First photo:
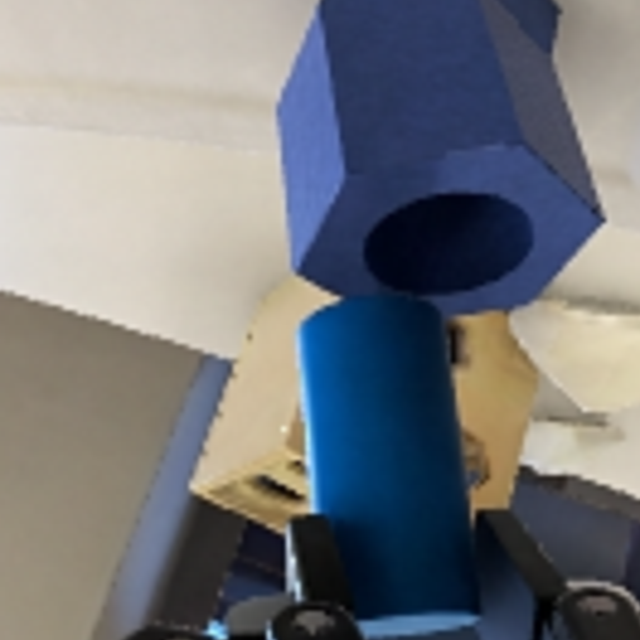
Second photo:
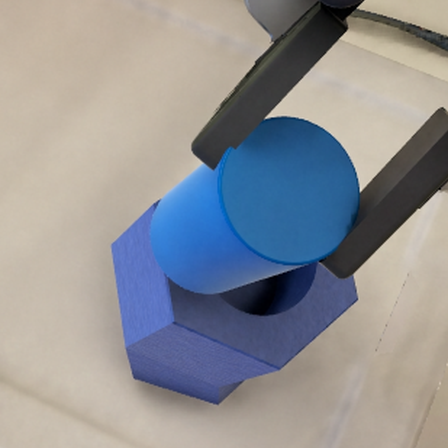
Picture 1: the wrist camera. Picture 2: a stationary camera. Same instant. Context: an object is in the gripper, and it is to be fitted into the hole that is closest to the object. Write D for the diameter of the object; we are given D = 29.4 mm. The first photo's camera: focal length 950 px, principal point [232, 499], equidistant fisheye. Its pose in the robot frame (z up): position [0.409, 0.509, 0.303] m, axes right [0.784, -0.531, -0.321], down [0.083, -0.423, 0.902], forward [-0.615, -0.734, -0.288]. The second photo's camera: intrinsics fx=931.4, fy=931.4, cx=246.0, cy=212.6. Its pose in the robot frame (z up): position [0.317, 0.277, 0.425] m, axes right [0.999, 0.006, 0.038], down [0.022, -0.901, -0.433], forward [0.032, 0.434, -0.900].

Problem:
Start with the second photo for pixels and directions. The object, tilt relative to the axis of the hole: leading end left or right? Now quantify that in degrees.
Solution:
3.1° right

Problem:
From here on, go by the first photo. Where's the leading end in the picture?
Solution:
[371, 327]

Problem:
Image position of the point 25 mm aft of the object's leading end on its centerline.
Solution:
[384, 447]

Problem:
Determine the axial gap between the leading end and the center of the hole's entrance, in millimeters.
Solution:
11.3

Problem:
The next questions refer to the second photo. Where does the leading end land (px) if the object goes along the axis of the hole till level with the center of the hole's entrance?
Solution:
[192, 246]

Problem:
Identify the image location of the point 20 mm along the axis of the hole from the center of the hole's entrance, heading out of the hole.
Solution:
[290, 234]

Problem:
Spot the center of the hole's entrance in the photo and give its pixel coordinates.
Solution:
[259, 252]

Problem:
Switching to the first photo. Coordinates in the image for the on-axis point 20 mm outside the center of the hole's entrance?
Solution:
[465, 333]

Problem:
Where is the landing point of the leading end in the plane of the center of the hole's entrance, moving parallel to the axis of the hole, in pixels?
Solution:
[364, 279]

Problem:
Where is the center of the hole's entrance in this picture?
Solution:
[449, 247]

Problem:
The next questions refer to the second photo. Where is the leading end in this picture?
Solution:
[206, 235]

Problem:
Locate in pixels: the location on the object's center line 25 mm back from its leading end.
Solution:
[237, 219]

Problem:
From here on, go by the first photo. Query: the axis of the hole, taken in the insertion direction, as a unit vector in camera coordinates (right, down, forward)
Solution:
[-0.04, -0.93, 0.37]

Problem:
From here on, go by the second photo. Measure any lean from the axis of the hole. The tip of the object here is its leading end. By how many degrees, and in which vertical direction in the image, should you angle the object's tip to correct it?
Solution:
5.5° down

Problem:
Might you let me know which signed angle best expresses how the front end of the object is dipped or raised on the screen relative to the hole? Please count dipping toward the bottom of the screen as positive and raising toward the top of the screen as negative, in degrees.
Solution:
-5.5°
